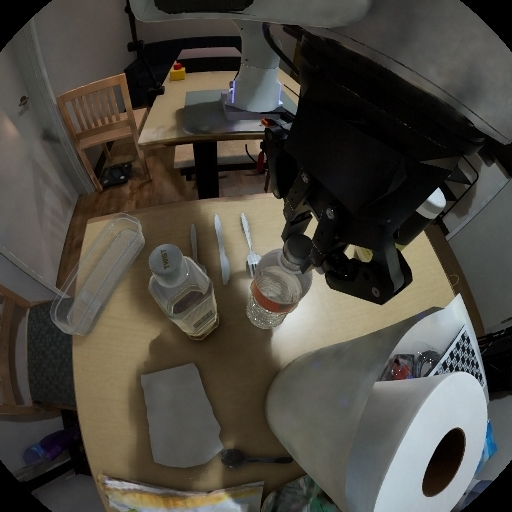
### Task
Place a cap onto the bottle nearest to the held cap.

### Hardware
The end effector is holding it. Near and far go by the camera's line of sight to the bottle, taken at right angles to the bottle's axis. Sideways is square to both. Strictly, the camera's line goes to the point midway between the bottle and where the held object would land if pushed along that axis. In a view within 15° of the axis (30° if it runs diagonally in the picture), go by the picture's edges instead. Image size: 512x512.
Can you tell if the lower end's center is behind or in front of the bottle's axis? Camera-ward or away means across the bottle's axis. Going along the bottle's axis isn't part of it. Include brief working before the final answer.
Lower end at (298, 251), bottle at (295, 254)
Gap along the axis ≈ 3.0 mm
Pushed straight on, it lands at (297, 252)
Its miss has a component of 2.7 px away from the viewer
Scale that way ≈ 0.88 px/mm
Offset = 2.7 / 0.88 = 3.1 mm
Answer: behind

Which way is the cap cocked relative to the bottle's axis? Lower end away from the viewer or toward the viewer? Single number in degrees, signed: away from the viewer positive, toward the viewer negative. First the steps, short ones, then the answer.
If it were straight, the cap would be seen about 35° from end-on
It's seen about 25° from end-on
Its tail end leans 35 - 25 = 10° toward the viewer, so its lower end points away from the viewer
Answer: 10

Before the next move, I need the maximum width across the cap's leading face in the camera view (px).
32 px

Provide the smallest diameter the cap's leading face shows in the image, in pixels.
28 px

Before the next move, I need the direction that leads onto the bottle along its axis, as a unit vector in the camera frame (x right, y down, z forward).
[-0.10, 0.49, 0.87]

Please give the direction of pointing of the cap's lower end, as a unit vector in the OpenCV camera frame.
[-0.03, 0.36, 0.93]

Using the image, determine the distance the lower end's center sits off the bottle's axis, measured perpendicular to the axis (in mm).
3.2 mm
